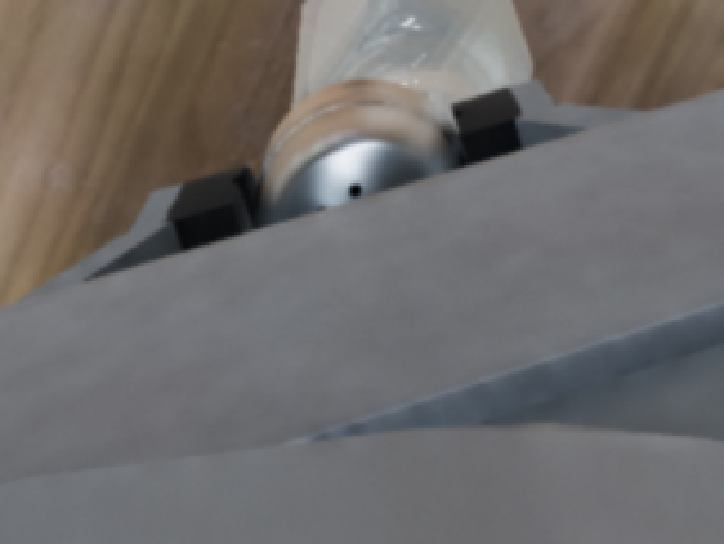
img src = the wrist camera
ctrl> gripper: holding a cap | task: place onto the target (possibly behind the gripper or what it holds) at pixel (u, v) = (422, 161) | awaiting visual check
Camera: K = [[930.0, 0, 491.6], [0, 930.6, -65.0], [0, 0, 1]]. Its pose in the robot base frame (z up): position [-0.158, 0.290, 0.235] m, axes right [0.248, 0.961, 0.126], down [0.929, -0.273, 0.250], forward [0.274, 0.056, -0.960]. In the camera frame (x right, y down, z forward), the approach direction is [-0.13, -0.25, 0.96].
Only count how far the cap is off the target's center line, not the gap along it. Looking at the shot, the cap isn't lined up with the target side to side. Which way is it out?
Left

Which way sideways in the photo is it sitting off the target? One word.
left
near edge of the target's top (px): [418, 77]
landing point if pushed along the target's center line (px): [365, 162]
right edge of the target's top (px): [511, 154]

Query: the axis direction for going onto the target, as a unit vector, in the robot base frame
[0.00, 0.00, -1.00]
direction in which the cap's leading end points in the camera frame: [-0.14, -0.12, 0.98]
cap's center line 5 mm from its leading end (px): [365, 189]

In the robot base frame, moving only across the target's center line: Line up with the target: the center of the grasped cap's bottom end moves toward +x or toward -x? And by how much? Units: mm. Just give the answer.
+x, 2.7 mm

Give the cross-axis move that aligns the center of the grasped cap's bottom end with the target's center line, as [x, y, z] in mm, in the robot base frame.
[2.7, 8.9, 0.0]
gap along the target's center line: 5.0 mm

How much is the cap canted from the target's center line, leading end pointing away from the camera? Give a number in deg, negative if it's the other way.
+7

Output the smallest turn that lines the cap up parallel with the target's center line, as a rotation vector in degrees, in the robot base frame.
[2, 7, 0]

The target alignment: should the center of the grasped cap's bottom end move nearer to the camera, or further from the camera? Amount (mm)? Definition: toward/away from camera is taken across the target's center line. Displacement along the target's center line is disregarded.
further, 0.6 mm

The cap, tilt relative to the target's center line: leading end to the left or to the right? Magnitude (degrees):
left, 1°
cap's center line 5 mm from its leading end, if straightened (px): [365, 193]
